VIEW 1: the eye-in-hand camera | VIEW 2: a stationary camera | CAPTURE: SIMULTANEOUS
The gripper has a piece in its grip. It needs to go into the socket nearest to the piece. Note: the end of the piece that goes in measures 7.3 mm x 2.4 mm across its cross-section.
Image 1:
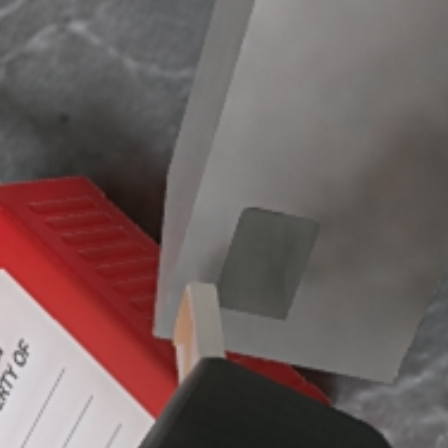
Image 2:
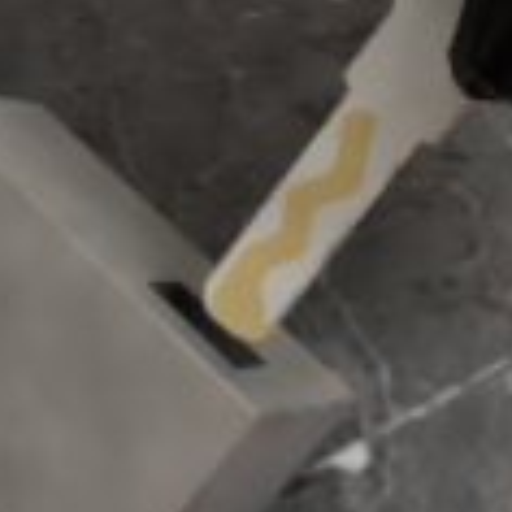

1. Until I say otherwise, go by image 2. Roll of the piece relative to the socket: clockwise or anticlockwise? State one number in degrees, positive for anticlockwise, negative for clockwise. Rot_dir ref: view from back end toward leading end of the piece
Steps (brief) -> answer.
Across its leading end, its midline runs from [197, 302] to [256, 352]
Matched to the socket, that would run from [197, 303] to [256, 352]
So it's rolled about 1° anticlockwise
Final answer: 1
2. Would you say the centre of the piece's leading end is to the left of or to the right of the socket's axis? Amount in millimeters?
Right, 1.6 mm
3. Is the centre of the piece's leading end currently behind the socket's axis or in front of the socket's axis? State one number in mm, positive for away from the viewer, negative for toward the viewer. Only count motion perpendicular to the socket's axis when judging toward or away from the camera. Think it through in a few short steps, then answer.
Image 2: leading end at [226, 327], socket at [206, 323]
Image 1: leading end at [193, 302], socket at [265, 264]
Let g be the gap along the axis, d the offset away from image 2's camera, and s the offset to the right in image 2
s ≈ 1.6 mm
In image 2 it looks 0.7 mm out along the axis: 0.95 g + 0.3 d = 0.7
In image 1 it looks -6.3 mm across the axis (right is positive): 1.0 d + 0.07 s = -6.3
Solving: g = 2.8 mm, d = -6.4 mm
Final answer: -6.4
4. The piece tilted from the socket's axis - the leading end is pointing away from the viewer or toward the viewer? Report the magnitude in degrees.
Toward, 7°
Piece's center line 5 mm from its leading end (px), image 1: [197, 340]
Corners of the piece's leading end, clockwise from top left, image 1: [188, 270], [215, 274], [198, 333], [172, 330]
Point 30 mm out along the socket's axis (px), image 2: [415, 53]
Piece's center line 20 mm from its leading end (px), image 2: [370, 139]
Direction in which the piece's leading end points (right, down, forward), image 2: [-0.57, 0.78, 0.25]
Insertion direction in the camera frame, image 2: [-0.55, 0.76, 0.36]
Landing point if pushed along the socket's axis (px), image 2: [207, 351]
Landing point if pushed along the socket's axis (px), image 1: [194, 282]
